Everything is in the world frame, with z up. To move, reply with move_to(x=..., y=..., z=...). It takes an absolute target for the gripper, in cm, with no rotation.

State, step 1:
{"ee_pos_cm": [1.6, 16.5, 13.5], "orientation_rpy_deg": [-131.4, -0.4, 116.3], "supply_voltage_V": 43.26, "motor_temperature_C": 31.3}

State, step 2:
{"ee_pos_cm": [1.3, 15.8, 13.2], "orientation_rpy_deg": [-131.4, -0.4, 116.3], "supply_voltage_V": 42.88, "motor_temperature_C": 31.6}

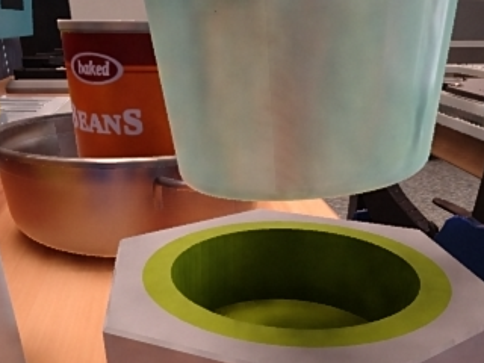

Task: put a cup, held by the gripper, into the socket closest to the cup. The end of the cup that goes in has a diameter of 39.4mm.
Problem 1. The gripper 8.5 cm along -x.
move_to(x=-7.2, y=15.8, z=13.2)
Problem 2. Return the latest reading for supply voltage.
42.88 V
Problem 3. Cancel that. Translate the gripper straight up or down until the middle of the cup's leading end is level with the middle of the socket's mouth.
move_to(x=1.3, y=15.8, z=11.6)
